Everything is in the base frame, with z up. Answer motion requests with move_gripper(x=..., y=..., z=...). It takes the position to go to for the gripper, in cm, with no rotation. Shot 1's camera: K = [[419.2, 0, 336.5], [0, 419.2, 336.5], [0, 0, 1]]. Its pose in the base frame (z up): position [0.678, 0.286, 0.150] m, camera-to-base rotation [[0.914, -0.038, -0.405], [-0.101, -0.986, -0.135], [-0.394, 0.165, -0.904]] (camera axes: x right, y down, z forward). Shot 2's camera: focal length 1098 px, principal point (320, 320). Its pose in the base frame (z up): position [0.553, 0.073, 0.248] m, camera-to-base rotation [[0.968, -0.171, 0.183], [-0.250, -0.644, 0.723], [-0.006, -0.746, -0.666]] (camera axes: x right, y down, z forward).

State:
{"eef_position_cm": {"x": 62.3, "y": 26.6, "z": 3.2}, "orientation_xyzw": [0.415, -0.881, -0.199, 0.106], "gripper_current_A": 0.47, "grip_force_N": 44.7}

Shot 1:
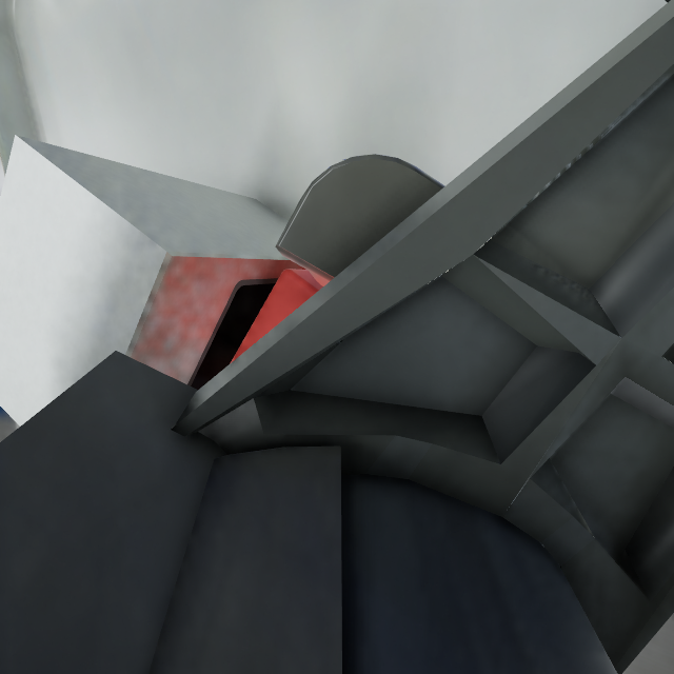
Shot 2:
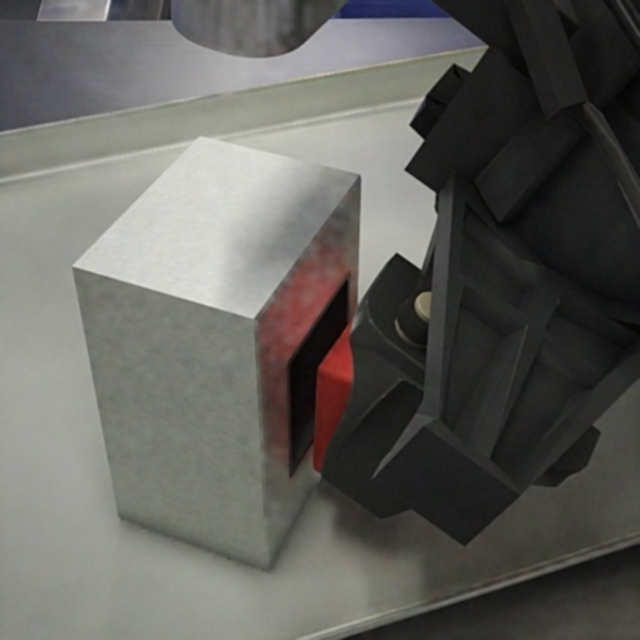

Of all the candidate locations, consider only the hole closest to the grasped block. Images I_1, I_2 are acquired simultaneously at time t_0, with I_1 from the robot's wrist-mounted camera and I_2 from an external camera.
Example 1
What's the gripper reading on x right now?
62.3
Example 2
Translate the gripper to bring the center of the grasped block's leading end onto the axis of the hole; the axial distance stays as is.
move_gripper(x=61.8, y=26.0, z=4.0)
